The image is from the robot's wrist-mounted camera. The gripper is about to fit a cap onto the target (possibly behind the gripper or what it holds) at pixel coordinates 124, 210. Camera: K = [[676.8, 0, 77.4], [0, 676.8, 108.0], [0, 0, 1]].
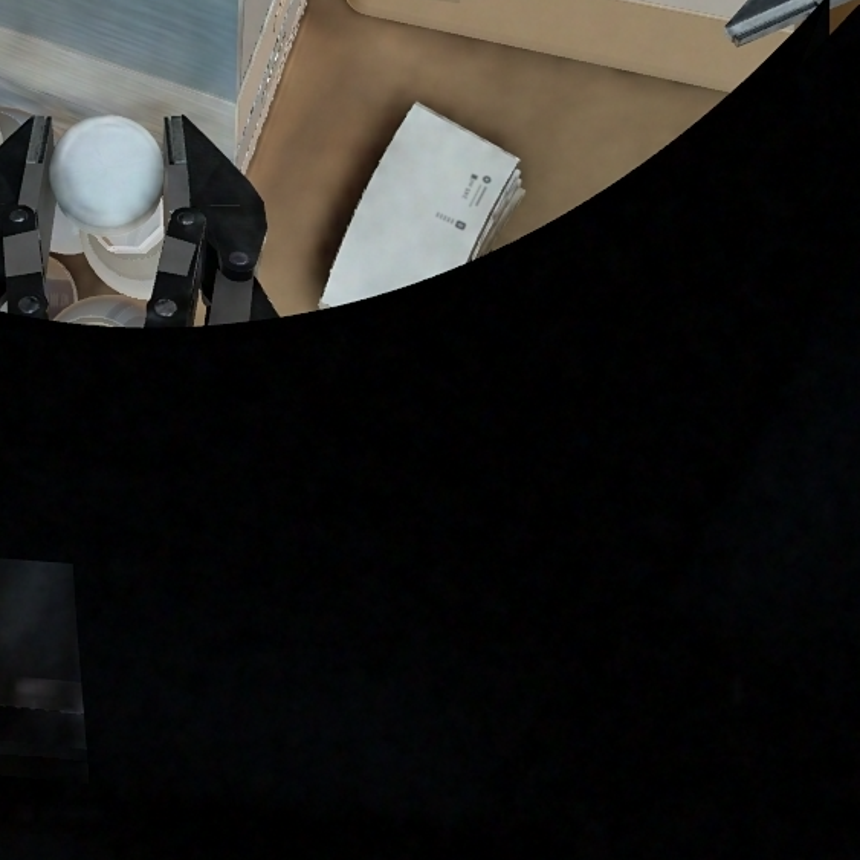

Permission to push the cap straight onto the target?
No. Tilt the cap's back end 8 deg left and 3 deg down in the image, pivoting on its leading end. Shift the cap 2 mm right and 6 mm down in the image. Then guide it straight on.

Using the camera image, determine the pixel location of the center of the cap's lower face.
(108, 181)

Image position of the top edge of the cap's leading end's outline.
(107, 129)

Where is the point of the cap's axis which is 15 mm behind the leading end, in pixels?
(106, 170)

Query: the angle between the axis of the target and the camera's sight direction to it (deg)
11 deg

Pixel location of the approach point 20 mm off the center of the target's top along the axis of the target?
(114, 202)

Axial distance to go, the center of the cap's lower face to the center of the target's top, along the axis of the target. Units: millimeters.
Hard to tell from nearly end-on: probably 17 to 39 mm. A look from the side would help.

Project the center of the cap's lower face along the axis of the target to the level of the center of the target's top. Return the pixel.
(118, 191)

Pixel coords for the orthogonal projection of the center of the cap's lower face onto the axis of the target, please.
(114, 202)

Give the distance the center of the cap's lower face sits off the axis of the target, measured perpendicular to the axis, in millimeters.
6 mm
